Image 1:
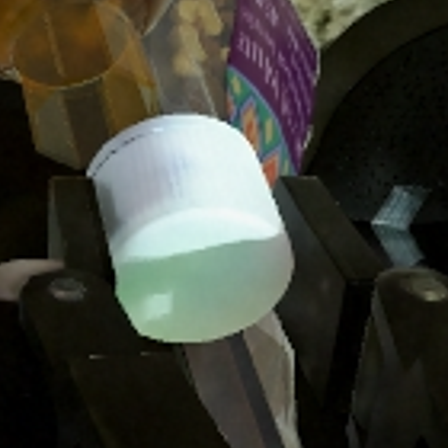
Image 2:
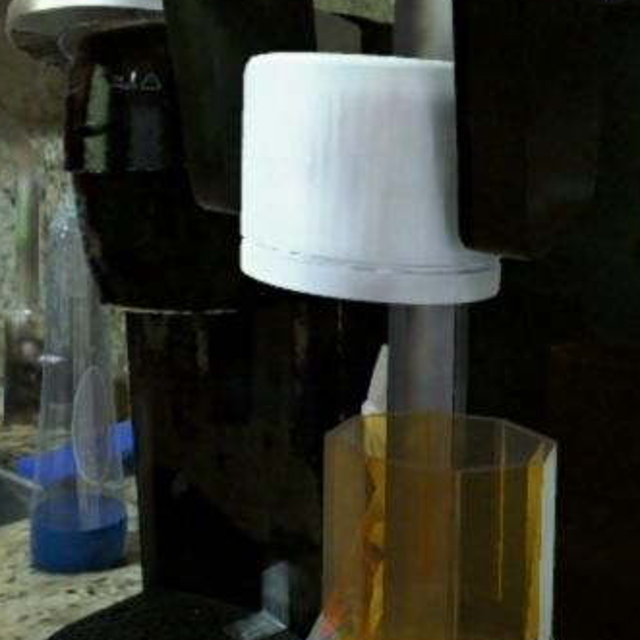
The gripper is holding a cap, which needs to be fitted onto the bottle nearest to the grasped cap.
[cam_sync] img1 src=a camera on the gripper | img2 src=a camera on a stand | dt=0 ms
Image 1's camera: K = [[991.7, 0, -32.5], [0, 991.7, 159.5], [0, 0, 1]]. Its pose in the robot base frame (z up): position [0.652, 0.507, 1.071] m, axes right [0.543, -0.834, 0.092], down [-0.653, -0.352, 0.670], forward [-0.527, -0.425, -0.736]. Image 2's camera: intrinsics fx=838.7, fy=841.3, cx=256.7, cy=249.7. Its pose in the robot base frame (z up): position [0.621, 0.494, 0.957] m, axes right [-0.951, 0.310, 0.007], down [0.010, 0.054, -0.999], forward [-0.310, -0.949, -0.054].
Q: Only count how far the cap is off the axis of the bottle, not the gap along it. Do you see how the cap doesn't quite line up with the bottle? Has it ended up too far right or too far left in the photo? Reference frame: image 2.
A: It's ended up too far left.

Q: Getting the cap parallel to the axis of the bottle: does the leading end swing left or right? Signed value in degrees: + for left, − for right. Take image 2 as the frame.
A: -5

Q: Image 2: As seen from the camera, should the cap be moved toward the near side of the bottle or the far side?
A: near

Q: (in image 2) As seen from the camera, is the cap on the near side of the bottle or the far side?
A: far

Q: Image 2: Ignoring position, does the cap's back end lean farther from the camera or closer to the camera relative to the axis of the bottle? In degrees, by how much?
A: 6° closer

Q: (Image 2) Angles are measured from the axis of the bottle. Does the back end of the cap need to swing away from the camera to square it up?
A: Yes
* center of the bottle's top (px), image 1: [94, 119]
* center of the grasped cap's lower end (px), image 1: [170, 183]
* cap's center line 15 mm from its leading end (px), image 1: [182, 243]
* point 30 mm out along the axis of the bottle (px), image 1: [128, 235]
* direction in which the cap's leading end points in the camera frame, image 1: [0.03, -0.64, 0.77]
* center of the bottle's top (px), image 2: [439, 437]
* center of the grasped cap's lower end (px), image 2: [368, 276]
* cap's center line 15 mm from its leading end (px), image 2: [379, 151]
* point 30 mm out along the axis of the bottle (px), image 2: [444, 171]
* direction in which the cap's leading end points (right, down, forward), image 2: [-0.07, 0.98, 0.17]
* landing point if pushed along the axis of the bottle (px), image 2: [366, 421]
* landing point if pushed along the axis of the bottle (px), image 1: [147, 118]

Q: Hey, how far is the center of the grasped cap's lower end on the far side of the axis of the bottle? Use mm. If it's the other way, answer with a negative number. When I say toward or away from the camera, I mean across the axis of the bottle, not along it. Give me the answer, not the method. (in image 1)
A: 4

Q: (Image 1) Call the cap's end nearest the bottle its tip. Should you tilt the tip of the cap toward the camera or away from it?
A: toward

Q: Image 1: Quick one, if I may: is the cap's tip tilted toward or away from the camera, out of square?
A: Away
